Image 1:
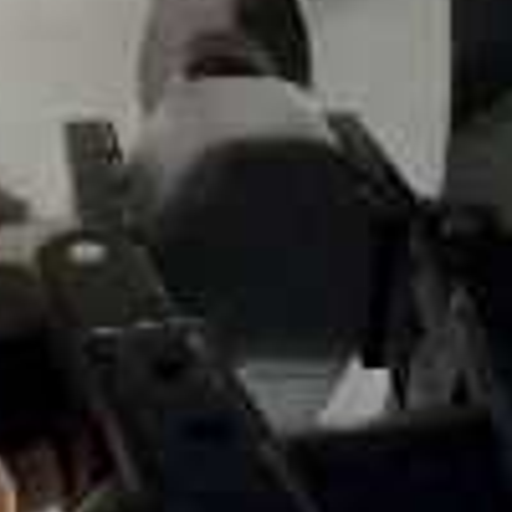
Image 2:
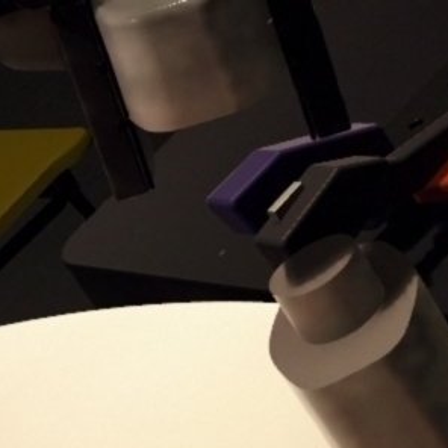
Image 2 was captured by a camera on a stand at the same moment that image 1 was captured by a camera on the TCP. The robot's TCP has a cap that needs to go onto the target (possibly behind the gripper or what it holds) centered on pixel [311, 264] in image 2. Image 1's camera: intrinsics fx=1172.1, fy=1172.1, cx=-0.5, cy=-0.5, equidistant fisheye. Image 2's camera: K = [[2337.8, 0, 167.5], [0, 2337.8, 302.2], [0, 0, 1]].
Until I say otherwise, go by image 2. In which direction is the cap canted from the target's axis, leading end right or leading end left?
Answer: left

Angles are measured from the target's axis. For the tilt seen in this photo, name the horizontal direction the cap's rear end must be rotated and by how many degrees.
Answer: Left, 13.5°

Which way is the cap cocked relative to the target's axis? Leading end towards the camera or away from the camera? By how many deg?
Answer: towards, 1.1°

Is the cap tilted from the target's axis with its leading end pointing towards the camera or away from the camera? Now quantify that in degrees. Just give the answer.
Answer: towards, 1.1°
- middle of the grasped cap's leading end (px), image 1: (224, 230)
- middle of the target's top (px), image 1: (221, 103)
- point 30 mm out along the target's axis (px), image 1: (212, 190)
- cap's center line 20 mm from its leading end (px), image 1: (254, 306)
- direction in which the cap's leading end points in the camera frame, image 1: [-0.01, -0.29, 0.96]
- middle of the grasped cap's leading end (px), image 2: (205, 77)
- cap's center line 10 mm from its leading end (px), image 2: (188, 25)
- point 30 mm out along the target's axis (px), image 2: (229, 137)
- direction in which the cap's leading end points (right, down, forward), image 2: [0.31, 0.86, 0.40]
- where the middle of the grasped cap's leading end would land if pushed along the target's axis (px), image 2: (322, 257)
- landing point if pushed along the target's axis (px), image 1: (234, 101)

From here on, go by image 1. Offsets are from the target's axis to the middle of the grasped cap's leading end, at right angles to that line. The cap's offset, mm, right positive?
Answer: 2 mm

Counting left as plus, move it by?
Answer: 2 mm

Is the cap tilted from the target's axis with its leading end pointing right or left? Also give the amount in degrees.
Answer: left, 13.1°

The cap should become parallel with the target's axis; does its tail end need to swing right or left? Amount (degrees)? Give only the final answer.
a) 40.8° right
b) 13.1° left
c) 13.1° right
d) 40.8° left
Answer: b
